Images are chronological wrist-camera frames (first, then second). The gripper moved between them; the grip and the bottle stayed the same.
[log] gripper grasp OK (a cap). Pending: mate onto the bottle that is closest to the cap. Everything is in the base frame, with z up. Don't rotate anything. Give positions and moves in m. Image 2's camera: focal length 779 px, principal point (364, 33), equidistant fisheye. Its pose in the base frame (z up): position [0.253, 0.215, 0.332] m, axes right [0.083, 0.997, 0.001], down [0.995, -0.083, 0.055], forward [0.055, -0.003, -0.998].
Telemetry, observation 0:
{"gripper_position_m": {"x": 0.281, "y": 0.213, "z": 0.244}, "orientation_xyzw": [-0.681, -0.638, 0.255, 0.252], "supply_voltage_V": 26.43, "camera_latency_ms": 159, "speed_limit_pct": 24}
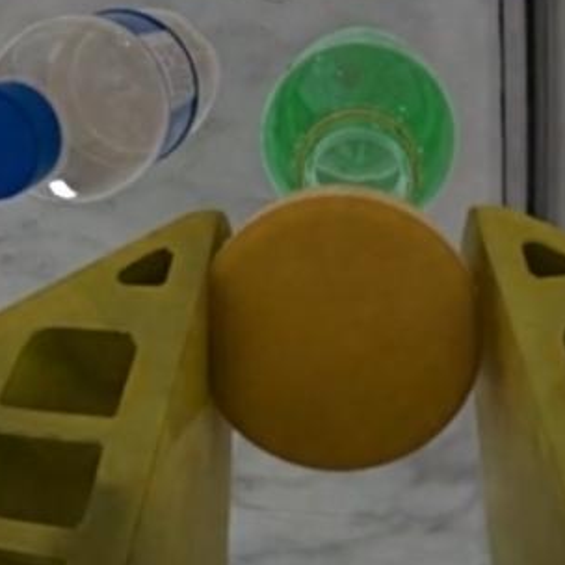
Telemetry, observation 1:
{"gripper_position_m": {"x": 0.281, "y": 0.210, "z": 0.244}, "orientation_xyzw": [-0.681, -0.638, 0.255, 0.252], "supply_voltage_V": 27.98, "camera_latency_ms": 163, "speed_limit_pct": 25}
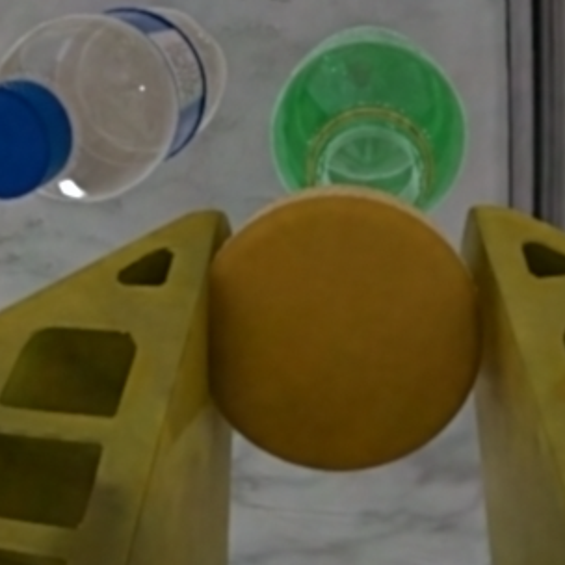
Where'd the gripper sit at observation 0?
{"x": 0.281, "y": 0.213, "z": 0.244}

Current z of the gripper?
0.244 m

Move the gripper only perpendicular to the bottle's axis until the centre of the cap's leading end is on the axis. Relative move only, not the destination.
{"x": 0.007, "y": 0.004, "z": 0.000}

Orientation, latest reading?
[-0.681, -0.638, 0.255, 0.252]

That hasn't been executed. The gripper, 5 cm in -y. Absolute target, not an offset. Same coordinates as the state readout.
{"x": 0.281, "y": 0.160, "z": 0.244}
